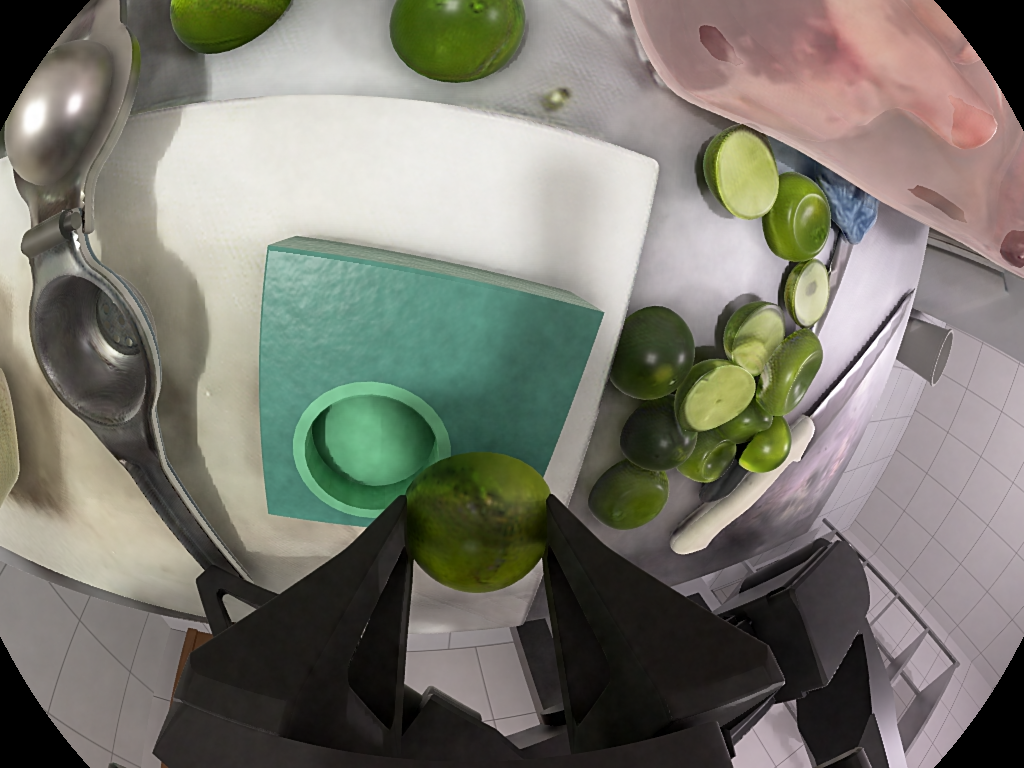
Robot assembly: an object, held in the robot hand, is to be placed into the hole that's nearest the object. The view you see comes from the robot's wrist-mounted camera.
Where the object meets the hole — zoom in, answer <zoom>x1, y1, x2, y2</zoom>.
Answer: <zoom>260, 210, 740, 690</zoom>
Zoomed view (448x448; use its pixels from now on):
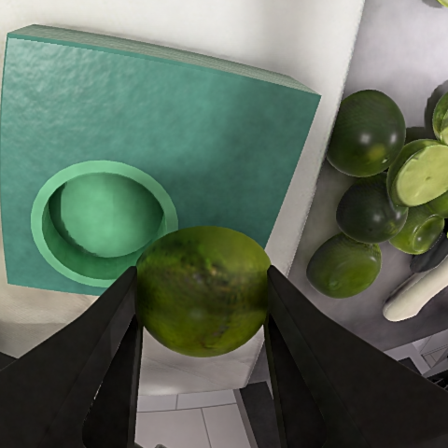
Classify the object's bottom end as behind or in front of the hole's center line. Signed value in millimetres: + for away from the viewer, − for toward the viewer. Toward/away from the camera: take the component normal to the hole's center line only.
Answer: +6
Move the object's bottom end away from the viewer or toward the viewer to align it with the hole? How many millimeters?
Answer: toward, 6 mm
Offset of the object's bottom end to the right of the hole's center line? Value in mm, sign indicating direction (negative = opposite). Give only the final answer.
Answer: +31
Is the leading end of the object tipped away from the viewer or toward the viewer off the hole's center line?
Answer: away
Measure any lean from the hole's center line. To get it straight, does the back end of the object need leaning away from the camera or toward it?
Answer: Away from the camera
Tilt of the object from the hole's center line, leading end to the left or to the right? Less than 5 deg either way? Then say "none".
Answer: right
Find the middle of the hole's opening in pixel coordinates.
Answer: [103, 231]
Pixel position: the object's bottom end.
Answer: [202, 285]
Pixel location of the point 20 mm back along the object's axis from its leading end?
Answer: [206, 333]
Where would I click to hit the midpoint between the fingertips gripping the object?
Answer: [202, 281]
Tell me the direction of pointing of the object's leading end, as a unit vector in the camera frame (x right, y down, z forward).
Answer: [-0.12, -0.40, 0.91]
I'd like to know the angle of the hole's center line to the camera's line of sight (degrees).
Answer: 37 deg
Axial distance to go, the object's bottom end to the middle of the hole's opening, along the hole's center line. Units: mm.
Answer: 25 mm
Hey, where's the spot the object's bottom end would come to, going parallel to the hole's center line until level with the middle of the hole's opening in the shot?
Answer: [191, 238]
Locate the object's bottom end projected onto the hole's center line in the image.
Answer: [100, 280]
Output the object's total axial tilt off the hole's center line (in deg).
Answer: 8 deg
